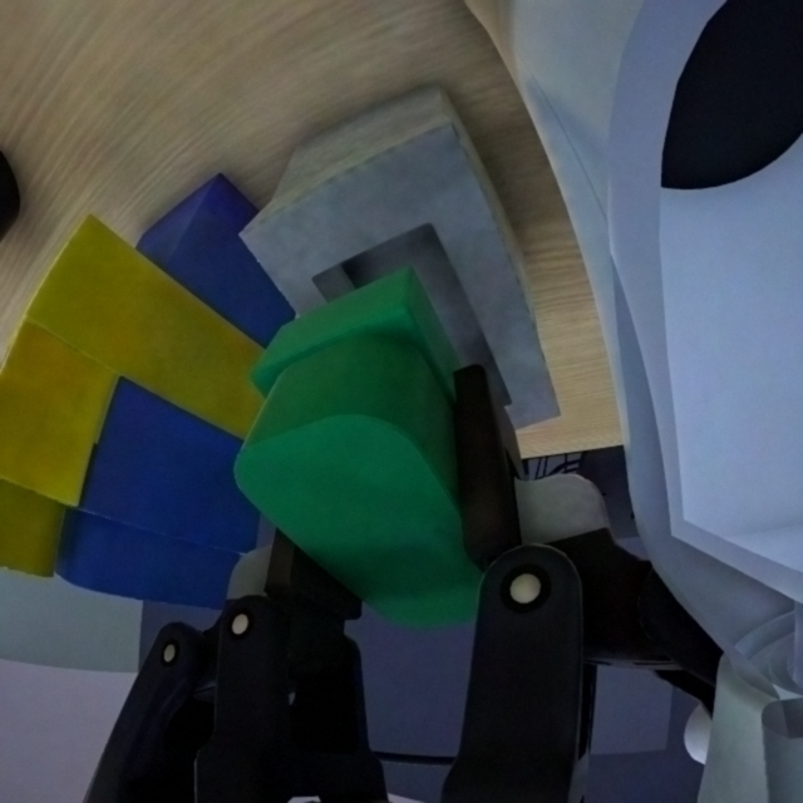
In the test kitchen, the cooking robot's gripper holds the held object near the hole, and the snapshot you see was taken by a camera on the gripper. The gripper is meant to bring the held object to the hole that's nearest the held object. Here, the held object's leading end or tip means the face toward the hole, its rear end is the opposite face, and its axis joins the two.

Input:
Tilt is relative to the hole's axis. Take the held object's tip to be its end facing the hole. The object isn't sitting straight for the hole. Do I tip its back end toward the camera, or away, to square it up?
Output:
Away

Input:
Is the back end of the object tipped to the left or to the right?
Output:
left

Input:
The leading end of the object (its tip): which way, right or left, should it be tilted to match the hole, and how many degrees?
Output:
Left, 3°

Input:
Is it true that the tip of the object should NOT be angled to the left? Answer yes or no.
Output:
no

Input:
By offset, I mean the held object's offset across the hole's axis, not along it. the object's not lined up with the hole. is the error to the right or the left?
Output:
to the left

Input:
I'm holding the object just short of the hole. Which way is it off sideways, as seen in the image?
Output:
Left.

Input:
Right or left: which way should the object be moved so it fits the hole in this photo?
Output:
right
